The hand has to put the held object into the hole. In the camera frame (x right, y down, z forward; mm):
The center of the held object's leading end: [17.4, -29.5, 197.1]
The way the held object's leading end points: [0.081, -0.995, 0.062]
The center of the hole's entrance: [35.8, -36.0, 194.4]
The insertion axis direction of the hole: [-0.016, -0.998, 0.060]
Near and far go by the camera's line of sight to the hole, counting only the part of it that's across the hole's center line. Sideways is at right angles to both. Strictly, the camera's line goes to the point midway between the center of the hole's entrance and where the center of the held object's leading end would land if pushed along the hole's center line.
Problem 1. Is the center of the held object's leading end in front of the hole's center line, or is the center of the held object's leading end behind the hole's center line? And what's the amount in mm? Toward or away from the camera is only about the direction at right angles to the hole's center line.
behind, 0.5 mm

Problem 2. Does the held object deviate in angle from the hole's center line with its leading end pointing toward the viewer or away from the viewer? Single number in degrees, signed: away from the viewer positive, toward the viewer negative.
1

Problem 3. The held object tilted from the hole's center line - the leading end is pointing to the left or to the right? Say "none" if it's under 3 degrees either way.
right

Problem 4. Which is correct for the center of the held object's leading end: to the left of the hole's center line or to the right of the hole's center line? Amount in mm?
left, 18.7 mm
